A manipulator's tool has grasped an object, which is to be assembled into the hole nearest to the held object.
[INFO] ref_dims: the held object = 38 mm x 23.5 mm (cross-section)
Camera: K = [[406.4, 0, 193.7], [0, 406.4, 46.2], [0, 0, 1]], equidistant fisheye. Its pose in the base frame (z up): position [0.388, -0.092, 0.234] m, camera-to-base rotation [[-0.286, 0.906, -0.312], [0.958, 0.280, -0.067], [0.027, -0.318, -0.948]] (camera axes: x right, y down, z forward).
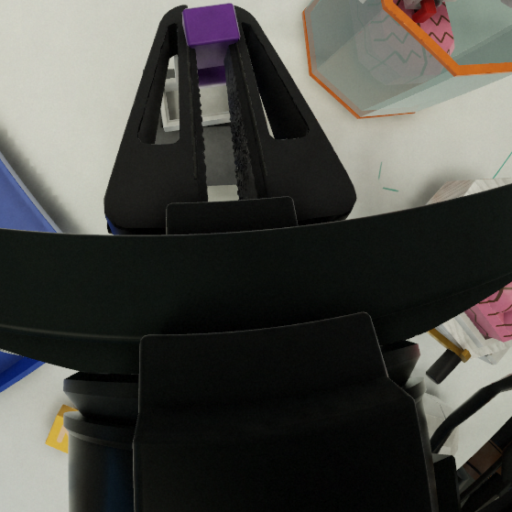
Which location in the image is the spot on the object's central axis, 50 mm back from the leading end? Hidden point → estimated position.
[202, 79]

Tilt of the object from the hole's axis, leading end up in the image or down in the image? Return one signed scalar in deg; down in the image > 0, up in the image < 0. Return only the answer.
1

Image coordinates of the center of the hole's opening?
[198, 102]

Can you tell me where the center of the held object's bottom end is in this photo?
[198, 104]

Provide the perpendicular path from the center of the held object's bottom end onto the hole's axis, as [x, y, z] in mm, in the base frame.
[-2.2, -0.5, 0.0]

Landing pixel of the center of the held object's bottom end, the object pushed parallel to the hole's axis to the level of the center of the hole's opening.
[198, 106]

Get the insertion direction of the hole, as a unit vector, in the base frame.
[0.00, 0.00, -1.00]

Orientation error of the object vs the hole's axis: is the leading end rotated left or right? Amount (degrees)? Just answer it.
0°

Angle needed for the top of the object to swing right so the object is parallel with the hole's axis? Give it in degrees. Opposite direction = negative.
0

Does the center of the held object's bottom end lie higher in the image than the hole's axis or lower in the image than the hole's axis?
Lower

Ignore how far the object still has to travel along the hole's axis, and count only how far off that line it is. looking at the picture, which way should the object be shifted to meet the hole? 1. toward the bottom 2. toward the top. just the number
2

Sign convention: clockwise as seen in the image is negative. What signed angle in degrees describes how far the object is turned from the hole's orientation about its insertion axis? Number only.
7

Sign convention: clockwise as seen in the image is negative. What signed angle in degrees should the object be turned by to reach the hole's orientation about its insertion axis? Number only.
-7

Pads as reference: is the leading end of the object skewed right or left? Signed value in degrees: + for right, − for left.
0

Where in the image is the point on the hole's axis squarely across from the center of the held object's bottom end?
[199, 100]

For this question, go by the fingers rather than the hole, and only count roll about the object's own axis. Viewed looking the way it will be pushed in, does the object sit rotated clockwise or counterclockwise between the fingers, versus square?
counterclockwise

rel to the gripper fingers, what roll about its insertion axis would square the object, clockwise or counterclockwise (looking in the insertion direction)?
clockwise

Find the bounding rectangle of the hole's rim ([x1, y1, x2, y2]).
[160, 78, 237, 127]

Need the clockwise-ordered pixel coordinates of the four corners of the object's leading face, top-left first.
[158, 88], [231, 77], [239, 120], [164, 132]

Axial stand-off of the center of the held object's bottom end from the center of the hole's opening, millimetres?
Can't tell exactly when looking along the axis: about 0 to 12 mm. A look from the side would help.
